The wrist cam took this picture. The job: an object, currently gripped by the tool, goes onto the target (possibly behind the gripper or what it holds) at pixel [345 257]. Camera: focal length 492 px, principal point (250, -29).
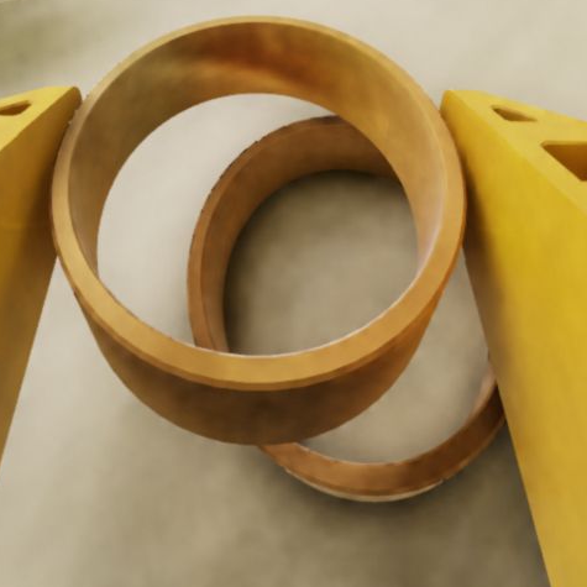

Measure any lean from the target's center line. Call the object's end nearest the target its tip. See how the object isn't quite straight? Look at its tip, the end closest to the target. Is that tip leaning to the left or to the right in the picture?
Left
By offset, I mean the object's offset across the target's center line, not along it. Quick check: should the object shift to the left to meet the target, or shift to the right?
It should shift to the right.
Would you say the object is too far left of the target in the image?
Yes
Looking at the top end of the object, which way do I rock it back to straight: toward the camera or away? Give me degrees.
Toward the camera, 6°
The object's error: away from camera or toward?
Away from the camera.
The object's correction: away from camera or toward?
Toward the camera.
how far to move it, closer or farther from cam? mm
closer, 7.7 mm
